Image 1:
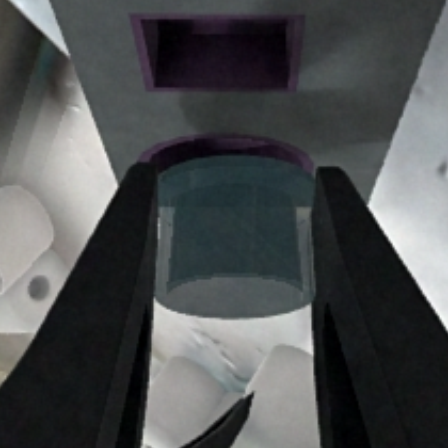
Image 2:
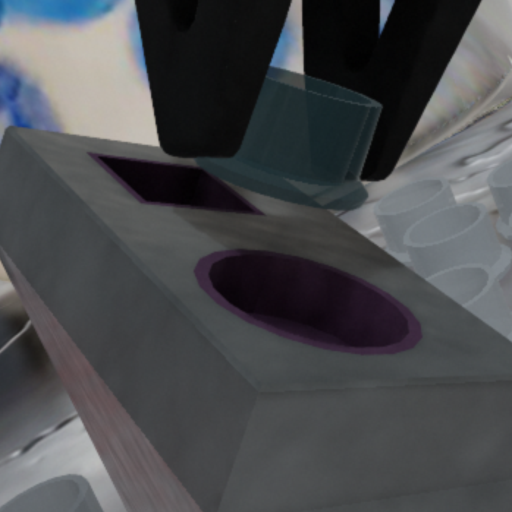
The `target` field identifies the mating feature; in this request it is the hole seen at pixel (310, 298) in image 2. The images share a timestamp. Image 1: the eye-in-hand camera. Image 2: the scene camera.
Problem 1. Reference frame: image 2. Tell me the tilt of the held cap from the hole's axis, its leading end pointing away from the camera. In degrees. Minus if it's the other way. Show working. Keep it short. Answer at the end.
If it were straight, the held cap would be seen about 76° from end-on
It's seen about 79° from end-on
Its rear end leans 79 - 76 = 3° away from the camera, so its leading end points toward the camera
Answer: -3

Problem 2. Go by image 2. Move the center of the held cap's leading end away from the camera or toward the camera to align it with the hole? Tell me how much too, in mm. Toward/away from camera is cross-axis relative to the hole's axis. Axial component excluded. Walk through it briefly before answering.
Image 2: leading end at x=279, y=180, hole at x=310, y=298
Image 1: leading end at x=235, y=190, hole at x=225, y=168
Let g be the gap along the axis, d the offset away from image 2's camera, and s the offset to the right in image 2
s ≈ -8.2 mm
In image 2 it looks 12.6 mm out along the axis: 0.94 g + 0.33 d + 0.01 s = 12.6
In image 1 it looks 2.8 mm out along the axis: 0.94 g - 0.28 d + 0.2 s = 2.8
Solving: g = 8.7 mm, d = 13.5 mm
Answer: Toward, 13.5 mm

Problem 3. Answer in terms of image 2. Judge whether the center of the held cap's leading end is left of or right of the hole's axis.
Left
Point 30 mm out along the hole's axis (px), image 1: x=220, y=397
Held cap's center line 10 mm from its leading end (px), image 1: x=235, y=271
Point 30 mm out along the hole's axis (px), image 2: x=395, y=55
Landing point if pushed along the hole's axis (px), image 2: x=257, y=243
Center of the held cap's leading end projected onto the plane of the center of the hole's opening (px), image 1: x=235, y=127

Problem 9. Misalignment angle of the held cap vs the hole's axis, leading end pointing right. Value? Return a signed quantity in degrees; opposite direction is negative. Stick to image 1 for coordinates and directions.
-1

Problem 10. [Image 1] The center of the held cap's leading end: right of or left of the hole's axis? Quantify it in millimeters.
Right, 1.4 mm

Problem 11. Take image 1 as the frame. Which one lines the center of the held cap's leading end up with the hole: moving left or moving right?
Left

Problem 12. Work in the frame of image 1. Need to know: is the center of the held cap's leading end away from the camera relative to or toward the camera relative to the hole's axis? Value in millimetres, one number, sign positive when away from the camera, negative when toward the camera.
-15.7

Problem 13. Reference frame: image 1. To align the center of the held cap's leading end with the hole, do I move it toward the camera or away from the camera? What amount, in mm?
Away, 15.7 mm
